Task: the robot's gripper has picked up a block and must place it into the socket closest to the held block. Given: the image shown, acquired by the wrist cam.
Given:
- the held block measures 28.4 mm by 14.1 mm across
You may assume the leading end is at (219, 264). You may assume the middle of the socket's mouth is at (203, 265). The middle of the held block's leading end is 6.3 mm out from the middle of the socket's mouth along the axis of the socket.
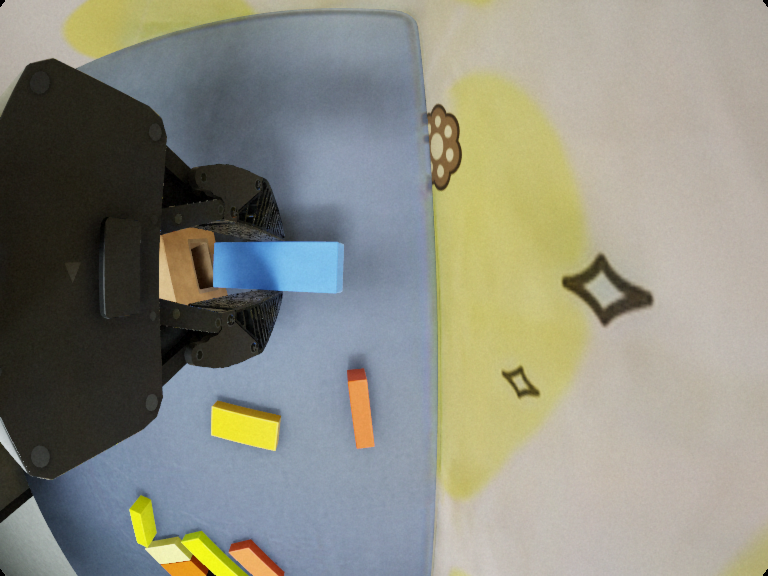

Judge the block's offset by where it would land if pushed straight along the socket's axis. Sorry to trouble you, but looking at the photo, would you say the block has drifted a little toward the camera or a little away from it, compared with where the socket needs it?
away
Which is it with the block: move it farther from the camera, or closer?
Move it closer to the camera, 8.3 mm.
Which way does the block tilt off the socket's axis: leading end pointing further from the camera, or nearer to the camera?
nearer
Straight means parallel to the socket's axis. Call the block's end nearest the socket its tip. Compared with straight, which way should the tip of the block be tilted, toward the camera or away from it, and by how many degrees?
Away from the camera, 5°
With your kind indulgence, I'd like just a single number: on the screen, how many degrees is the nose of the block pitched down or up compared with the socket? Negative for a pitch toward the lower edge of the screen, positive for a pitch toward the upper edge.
+17°
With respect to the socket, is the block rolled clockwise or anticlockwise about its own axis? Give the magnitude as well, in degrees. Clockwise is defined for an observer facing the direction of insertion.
clockwise, 5°
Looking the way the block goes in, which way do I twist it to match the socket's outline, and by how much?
Counterclockwise, 5°
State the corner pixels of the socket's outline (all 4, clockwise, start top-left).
(189, 243), (206, 242), (216, 286), (199, 289)
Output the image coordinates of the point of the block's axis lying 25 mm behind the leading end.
(250, 265)
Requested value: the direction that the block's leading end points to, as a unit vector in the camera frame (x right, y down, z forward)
[-0.99, -0.04, 0.13]
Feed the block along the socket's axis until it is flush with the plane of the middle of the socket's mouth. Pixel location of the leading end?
(213, 267)
